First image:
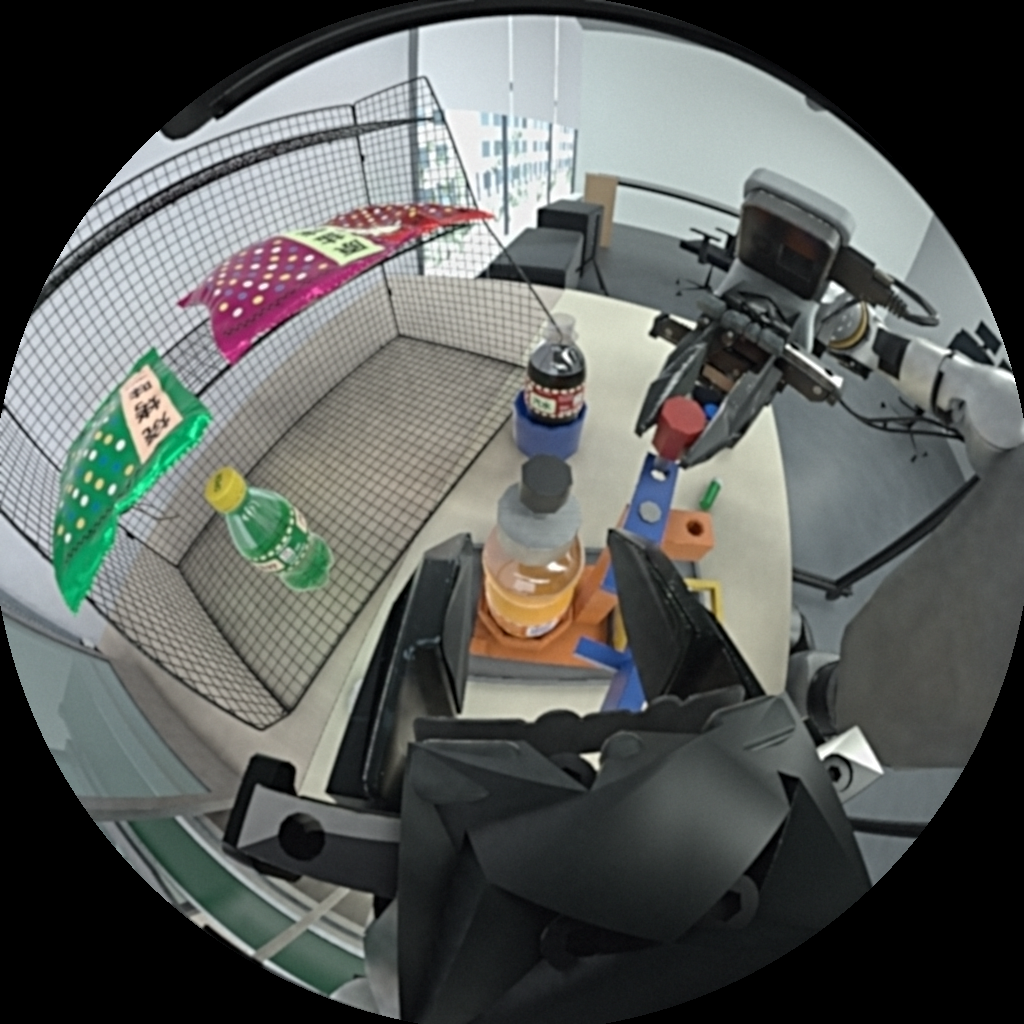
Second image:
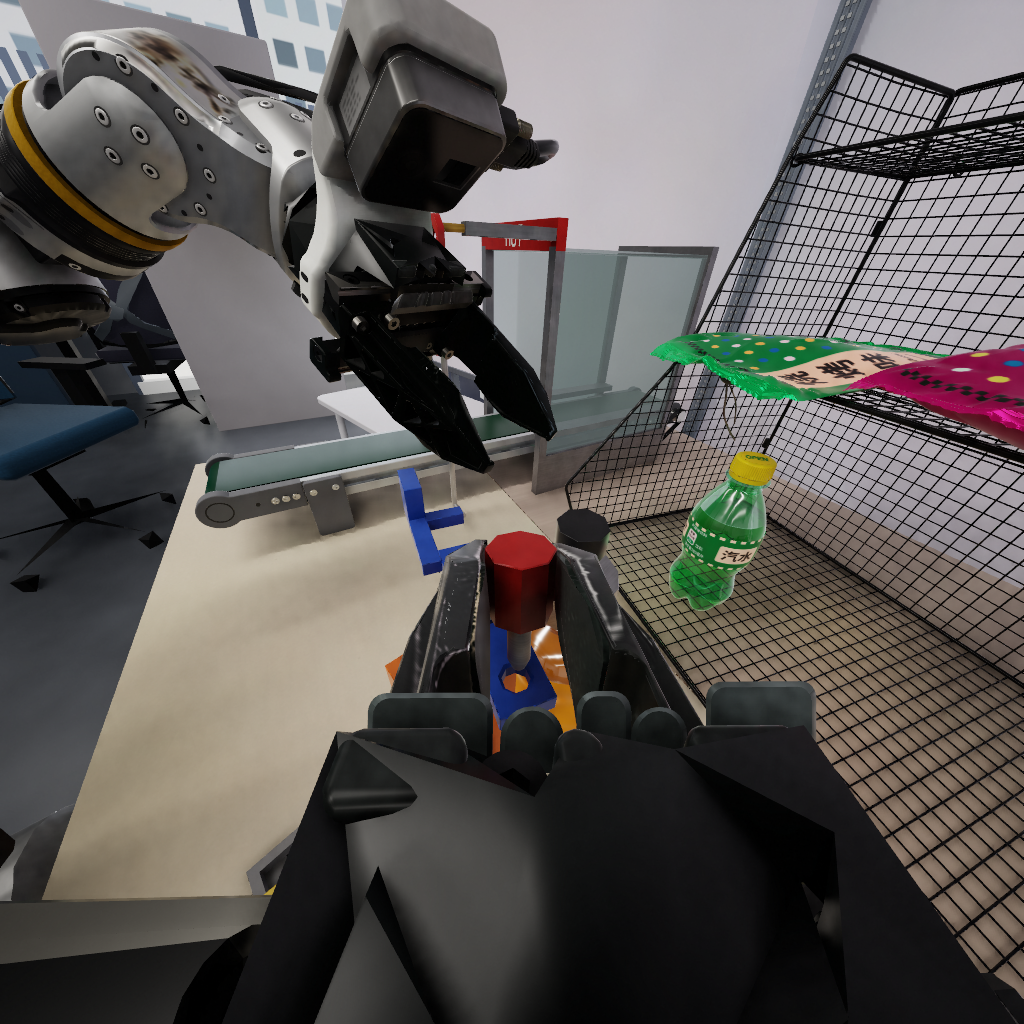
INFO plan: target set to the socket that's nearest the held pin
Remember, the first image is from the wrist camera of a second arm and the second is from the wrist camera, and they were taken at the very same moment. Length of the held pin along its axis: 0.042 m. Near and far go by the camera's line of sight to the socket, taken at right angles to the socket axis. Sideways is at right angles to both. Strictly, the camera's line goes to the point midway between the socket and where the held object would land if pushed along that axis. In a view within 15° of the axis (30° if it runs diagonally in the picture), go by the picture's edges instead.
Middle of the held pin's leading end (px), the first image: [659, 469]
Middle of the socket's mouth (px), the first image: [660, 471]
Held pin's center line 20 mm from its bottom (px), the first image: [670, 446]
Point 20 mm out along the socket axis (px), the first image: [674, 444]
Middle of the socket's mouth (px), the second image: [516, 676]
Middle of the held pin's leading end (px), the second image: [518, 665]
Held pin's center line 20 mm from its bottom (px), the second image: [519, 614]
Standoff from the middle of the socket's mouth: 0.3 cm
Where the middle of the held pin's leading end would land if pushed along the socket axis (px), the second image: [518, 670]
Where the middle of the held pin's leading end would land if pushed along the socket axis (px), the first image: [657, 472]
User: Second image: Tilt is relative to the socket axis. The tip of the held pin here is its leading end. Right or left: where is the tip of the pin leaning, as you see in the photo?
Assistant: right
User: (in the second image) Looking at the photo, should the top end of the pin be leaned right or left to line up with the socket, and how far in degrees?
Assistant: Right, 2°
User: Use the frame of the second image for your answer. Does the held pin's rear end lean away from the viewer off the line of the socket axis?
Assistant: Yes
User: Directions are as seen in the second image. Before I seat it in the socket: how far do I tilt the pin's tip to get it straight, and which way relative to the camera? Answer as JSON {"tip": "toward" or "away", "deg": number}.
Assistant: {"tip": "away", "deg": 9}
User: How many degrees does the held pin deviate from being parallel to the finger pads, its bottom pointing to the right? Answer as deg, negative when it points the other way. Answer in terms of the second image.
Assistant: 1
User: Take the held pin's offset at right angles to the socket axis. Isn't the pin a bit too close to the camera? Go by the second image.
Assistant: No
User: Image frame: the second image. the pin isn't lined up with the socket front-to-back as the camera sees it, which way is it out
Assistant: back, away from the camera
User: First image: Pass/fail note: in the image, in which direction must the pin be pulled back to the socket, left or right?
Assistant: Right
